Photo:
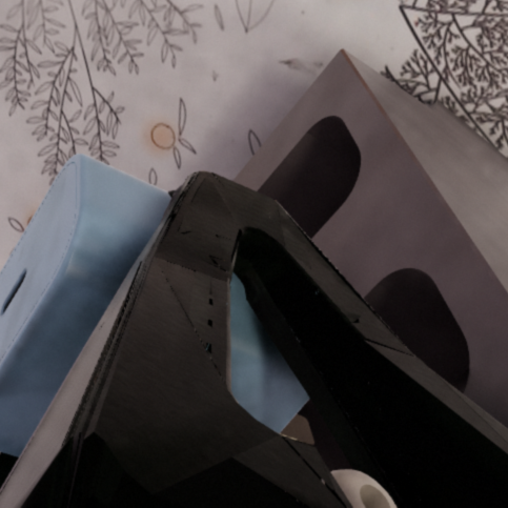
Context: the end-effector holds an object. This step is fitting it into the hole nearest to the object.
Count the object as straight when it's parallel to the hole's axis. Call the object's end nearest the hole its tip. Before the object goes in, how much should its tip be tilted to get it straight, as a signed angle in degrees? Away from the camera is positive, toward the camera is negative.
+2°
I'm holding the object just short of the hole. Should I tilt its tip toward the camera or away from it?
Away from the camera.
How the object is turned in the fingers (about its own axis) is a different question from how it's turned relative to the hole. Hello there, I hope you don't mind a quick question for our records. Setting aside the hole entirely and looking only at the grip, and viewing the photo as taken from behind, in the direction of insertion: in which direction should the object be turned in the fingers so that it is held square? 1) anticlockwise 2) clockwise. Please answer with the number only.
2
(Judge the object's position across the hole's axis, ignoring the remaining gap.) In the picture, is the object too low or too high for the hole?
It's too low in the picture.
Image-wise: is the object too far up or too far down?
Too far down
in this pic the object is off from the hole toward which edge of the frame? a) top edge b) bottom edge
b
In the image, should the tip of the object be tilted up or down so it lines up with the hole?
down
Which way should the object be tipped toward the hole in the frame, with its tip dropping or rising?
dropping
